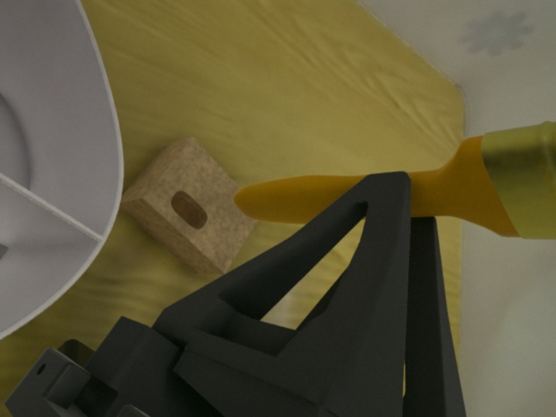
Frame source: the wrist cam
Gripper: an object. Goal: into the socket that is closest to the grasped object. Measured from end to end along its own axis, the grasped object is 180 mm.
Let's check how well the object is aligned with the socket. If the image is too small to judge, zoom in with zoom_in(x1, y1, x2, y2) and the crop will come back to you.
zoom_in(160, 70, 420, 330)
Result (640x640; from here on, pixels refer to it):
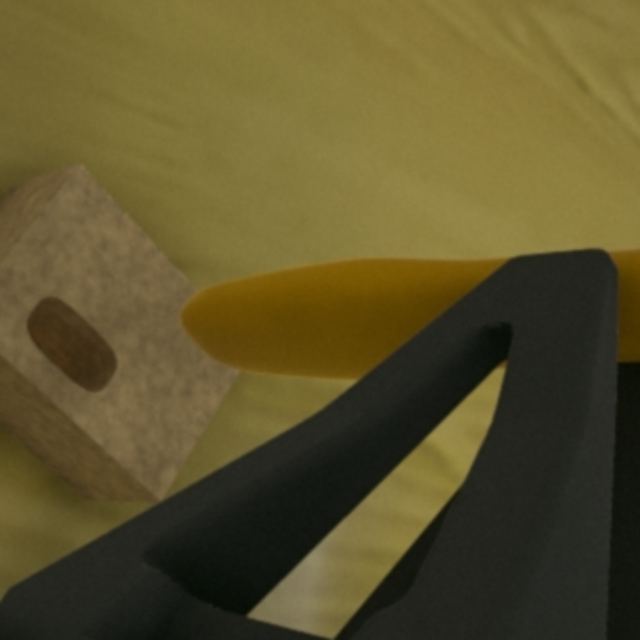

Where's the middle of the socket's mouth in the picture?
[73, 345]

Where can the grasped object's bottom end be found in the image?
[197, 331]

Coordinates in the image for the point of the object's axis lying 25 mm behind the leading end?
[288, 326]

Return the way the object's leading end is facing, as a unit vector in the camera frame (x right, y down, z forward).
[-0.67, 0.03, 0.74]

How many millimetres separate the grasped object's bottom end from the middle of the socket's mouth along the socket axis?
33 mm

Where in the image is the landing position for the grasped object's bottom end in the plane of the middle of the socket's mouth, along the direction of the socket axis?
[100, 345]

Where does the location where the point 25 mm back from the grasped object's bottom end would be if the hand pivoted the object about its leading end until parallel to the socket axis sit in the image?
[289, 318]

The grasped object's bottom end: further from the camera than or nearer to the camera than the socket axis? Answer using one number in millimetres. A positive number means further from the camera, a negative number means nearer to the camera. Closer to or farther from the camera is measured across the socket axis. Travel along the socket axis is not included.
6

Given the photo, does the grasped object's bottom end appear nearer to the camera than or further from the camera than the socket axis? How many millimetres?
6 mm further

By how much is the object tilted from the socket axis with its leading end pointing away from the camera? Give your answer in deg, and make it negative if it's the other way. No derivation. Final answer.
1

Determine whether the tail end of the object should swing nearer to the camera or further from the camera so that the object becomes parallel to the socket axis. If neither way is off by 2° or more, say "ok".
ok

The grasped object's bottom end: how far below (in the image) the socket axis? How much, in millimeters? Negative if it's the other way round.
1

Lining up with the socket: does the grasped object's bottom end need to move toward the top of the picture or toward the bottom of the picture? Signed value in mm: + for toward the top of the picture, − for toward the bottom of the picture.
1

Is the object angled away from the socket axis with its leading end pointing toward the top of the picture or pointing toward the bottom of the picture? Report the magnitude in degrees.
3° up

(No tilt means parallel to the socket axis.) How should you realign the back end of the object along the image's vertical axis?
Tilt it up
